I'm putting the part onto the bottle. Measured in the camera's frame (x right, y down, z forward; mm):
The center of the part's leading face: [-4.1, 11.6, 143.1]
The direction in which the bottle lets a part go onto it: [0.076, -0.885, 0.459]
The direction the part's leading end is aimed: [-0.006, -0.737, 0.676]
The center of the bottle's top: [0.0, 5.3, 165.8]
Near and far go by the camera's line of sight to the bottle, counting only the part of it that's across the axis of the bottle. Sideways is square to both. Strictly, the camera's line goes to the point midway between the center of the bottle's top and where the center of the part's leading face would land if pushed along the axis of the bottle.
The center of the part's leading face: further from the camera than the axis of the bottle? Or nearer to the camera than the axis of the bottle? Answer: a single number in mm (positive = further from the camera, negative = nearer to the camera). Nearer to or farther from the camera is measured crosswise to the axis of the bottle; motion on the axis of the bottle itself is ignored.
-17

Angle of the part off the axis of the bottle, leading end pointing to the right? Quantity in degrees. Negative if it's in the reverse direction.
-4

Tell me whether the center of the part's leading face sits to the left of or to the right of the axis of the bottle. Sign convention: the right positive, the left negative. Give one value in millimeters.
-4

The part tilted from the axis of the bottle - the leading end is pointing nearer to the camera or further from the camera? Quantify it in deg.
further, 15°
